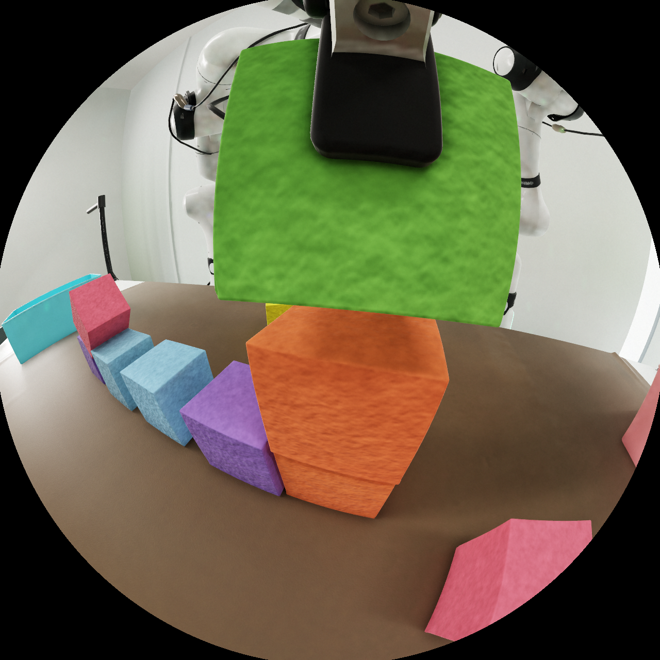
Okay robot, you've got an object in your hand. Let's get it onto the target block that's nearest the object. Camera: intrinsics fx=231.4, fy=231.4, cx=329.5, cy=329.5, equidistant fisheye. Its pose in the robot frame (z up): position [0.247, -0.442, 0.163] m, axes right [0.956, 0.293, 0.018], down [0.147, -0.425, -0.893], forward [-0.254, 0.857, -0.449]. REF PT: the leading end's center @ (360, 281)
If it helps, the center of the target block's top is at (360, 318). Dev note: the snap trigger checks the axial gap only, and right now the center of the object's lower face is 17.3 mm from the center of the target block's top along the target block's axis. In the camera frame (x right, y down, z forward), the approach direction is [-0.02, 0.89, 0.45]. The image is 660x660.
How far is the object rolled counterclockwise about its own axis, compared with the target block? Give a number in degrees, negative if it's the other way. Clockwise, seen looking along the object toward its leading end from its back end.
11.7

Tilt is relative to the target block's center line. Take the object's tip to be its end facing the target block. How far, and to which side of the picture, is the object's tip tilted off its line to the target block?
2.2° to the left

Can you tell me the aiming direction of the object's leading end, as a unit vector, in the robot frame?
[-0.03, -0.07, -1.00]

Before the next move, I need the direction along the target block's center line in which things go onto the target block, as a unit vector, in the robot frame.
[0.00, 0.00, -1.00]

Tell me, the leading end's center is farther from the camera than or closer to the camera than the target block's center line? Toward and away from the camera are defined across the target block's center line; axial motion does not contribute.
Closer

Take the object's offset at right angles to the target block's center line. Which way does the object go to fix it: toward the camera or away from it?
Away from the camera, 11.0 mm.

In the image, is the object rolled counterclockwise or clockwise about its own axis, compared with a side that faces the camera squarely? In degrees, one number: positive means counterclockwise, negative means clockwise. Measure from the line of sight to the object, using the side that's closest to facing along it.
3.1

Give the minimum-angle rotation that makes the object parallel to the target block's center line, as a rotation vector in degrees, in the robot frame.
[4, -2, 0]

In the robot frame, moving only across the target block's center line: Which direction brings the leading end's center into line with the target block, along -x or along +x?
-x

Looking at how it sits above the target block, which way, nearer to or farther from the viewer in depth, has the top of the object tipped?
Away from the viewer
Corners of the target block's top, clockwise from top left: (243, 343), (313, 288), (431, 303), (453, 380)
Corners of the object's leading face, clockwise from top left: (216, 301), (289, 263), (424, 276), (500, 329)
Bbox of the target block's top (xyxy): [243, 288, 453, 380]
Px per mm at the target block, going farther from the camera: 1.0
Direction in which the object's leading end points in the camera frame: [-0.07, 0.92, 0.40]
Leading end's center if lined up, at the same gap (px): (363, 274)
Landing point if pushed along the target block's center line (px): (356, 330)
